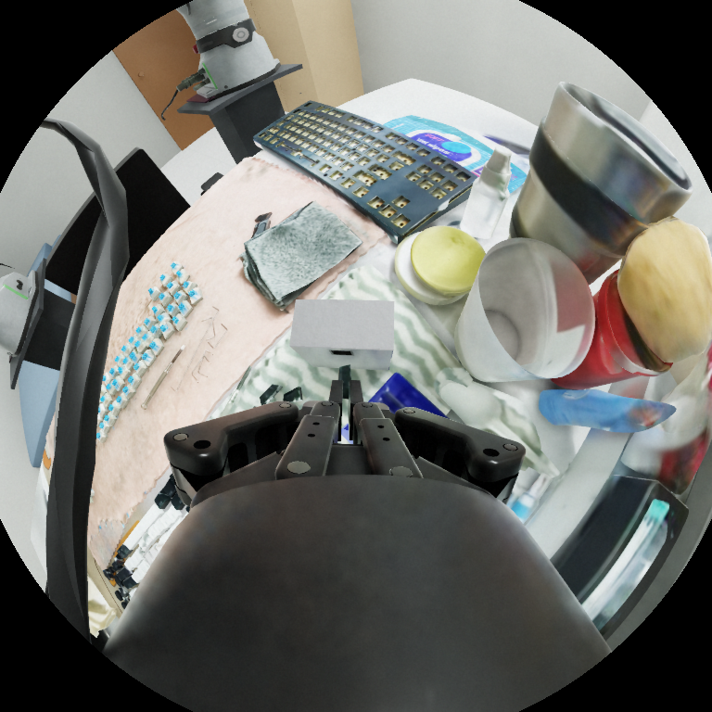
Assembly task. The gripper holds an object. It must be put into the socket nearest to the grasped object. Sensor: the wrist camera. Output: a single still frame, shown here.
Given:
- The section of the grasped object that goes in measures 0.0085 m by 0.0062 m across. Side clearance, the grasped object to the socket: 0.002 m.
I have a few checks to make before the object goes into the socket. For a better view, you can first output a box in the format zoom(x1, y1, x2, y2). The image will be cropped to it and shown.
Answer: zoom(300, 330, 400, 430)
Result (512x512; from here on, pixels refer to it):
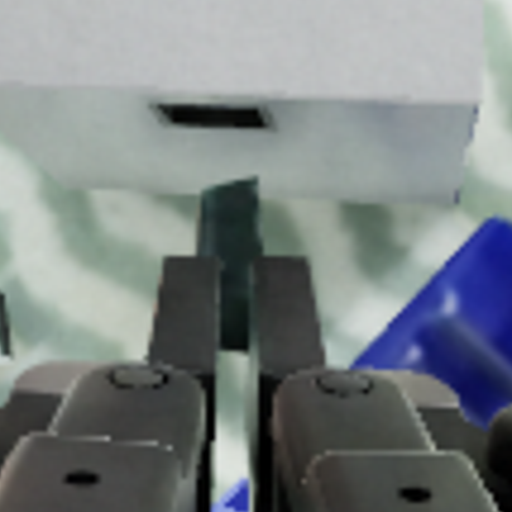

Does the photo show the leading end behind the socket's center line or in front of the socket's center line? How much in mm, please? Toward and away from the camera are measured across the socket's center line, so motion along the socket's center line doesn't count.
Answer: Unclear from this view: probably between 3.0 mm in front and 8.0 mm behind. A closer look or another angle would help.

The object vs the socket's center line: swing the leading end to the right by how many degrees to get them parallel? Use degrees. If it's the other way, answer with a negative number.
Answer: -1

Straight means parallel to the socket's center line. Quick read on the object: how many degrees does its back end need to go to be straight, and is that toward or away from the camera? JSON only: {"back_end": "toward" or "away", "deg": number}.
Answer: {"back_end": "away", "deg": 14}

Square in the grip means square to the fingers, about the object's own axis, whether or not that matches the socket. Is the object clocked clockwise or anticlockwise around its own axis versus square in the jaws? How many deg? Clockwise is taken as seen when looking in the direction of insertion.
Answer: Can't tell exactly from this view: probably between 28° clockwise and 4° anticlockwise. I'd look again from closer, or from another side.

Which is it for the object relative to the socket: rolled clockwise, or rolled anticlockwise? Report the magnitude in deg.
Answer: Can't tell exactly from this view: probably between 41° clockwise and 8° clockwise. I'd look again from closer, or from another side.

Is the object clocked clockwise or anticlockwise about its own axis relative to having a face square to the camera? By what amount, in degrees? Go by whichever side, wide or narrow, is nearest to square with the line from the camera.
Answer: Unclear from this view: somewhere between 26° clockwise and 7° anticlockwise. A closer look or another angle would help.

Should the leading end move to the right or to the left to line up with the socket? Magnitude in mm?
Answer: 3.6 mm left

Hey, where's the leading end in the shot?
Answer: (237, 184)

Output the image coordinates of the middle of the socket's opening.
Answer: (213, 116)

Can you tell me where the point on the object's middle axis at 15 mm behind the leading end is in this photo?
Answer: (228, 298)

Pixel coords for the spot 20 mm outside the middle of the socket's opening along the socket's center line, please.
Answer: (201, 276)

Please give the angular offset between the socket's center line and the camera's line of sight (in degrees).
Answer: 76

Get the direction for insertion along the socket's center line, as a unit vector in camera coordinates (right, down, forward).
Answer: [0.06, -0.97, 0.23]

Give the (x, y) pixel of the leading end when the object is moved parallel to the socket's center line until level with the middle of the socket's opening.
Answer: (242, 118)

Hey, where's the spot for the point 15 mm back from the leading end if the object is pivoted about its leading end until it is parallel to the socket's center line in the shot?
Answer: (229, 305)
